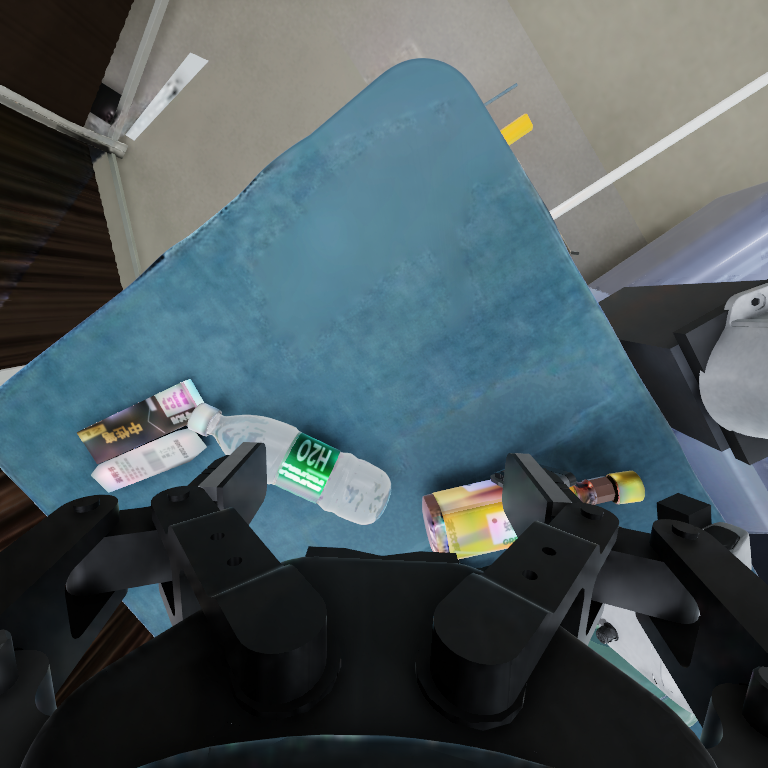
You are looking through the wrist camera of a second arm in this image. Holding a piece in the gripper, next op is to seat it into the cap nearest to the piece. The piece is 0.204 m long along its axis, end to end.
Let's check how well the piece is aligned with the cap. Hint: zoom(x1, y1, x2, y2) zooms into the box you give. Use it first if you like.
zoom(560, 450, 660, 550)
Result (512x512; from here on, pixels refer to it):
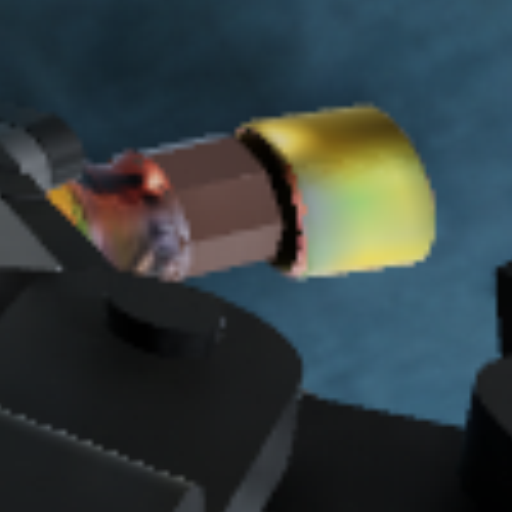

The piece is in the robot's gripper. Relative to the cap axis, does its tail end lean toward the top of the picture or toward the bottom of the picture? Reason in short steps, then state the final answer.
Leading end at (241, 195)
30 mm back along its center line: (109, 225)
If it were straight, that would be at (99, 215)
The difference has a component of 11.3 px toward the bottom of the picture
At about 4.93 px/mm, that's 11.3 / 4.93 = 2.3 mm
Its tail end leans asin(2.3 / 30) = 4° that way, so its leading end points toward the top of the picture
Answer: Down

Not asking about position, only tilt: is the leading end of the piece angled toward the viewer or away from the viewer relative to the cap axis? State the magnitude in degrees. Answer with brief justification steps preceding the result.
If it were straight, the piece would be seen about 69° from end-on
It's seen about 62° from end-on
Its tail end leans 69 - 62 = 7° toward the viewer, so its leading end points away from the viewer
Answer: 7° away

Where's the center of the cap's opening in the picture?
(264, 200)

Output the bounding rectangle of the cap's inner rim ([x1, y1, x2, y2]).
[231, 132, 300, 269]

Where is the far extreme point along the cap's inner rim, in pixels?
(237, 204)

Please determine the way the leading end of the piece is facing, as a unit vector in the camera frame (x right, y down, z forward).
[0.98, -0.20, 0.06]

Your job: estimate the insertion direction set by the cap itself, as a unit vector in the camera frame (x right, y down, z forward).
[0.98, -0.16, -0.08]

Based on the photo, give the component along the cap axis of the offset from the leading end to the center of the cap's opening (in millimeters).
4.0

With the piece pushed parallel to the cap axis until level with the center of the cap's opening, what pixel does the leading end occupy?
(260, 192)
